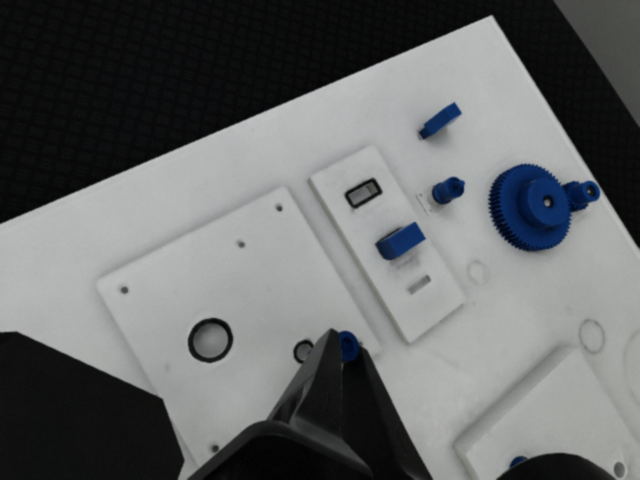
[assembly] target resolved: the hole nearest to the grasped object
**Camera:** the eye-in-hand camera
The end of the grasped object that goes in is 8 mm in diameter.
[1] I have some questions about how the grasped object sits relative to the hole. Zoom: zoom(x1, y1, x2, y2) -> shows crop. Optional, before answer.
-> zoom(280, 320, 380, 420)
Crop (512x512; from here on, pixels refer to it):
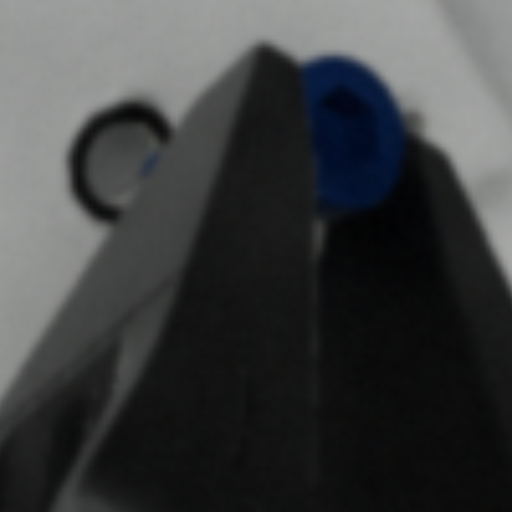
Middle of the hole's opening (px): (125, 164)
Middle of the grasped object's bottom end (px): (175, 189)
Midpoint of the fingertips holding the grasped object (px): (297, 119)
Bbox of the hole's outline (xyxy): [85, 121, 166, 208]
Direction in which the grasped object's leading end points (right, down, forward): [-0.52, 0.42, 0.74]
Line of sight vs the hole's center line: 14°
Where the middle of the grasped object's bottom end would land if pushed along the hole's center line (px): (125, 161)
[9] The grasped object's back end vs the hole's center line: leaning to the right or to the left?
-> Right
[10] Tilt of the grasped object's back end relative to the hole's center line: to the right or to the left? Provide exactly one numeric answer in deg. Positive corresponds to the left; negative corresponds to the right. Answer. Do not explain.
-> -18
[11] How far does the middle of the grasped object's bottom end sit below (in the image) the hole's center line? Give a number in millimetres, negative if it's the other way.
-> -0.3
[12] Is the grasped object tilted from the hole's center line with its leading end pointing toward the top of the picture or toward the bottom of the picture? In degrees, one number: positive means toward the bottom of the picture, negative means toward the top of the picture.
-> 16
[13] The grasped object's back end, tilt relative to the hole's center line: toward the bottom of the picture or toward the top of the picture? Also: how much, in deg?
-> Up, 16°
